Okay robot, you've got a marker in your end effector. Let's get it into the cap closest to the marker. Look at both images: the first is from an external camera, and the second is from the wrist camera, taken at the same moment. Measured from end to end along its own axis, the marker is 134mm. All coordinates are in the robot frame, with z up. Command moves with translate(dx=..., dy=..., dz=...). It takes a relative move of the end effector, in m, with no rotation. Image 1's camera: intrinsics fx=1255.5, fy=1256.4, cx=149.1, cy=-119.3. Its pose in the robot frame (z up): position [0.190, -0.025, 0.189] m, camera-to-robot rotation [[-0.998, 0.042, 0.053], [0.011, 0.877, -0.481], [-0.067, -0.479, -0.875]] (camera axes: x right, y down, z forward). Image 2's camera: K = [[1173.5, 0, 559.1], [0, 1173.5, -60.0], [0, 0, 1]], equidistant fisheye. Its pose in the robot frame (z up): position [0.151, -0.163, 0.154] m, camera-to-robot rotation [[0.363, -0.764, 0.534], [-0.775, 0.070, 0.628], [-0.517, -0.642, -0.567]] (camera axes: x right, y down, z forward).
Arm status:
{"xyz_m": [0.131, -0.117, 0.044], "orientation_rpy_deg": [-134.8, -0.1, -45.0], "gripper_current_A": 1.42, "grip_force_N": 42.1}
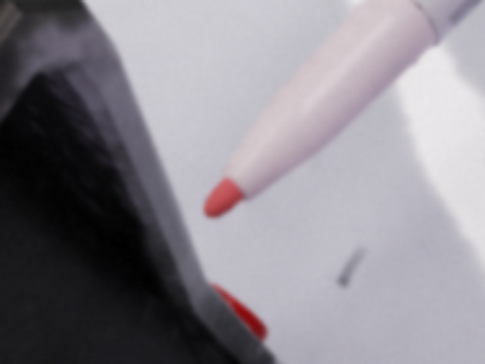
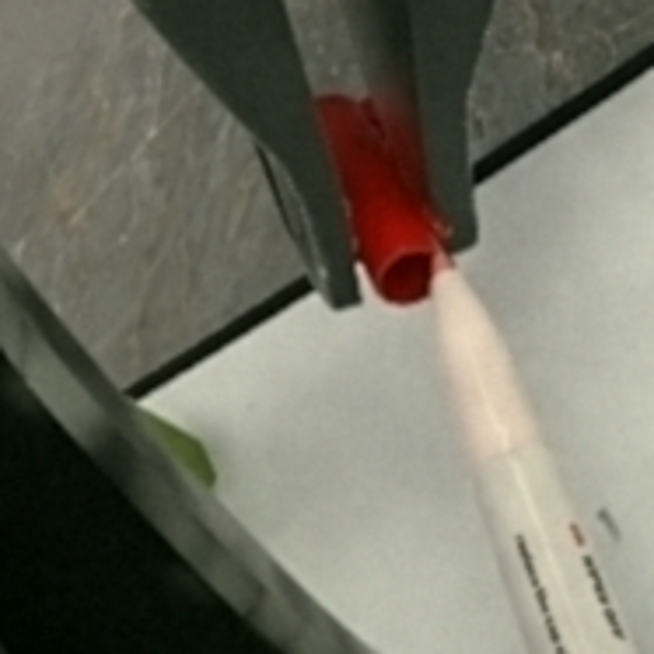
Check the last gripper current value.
1.42 A
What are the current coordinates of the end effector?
[0.131, -0.117, 0.044]
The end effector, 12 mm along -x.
translate(dx=-0.012, dy=0.000, dz=0.000)
